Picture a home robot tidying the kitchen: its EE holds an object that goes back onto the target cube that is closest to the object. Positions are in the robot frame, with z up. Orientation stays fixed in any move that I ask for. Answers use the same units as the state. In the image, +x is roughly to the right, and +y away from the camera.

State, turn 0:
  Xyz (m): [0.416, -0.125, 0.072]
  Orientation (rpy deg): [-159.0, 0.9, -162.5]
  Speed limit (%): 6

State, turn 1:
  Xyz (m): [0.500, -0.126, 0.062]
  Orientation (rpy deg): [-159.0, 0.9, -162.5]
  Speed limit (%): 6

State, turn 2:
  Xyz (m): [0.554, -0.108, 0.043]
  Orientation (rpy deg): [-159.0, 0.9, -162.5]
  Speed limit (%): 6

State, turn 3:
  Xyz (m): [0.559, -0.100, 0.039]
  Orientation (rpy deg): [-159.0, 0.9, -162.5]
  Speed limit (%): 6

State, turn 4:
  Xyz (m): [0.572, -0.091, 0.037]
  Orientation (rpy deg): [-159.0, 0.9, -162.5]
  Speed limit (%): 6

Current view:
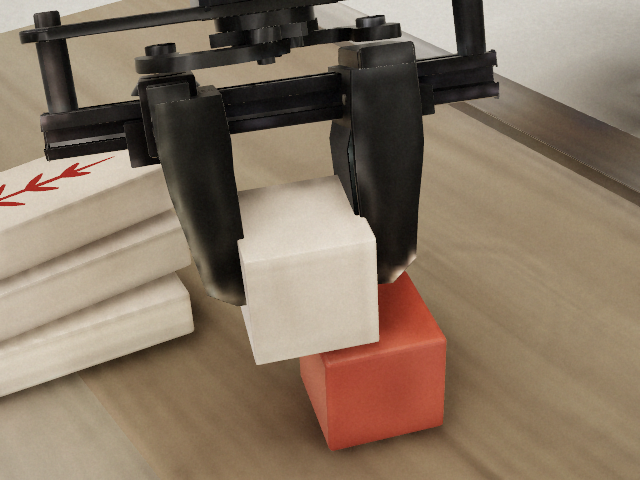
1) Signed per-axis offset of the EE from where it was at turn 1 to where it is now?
[0.072, 0.035, -0.025]

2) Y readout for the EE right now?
-0.091 m

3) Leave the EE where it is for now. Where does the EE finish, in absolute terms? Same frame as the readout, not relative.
[0.572, -0.091, 0.037]

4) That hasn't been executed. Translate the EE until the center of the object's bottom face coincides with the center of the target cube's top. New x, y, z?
[0.587, -0.089, 0.036]
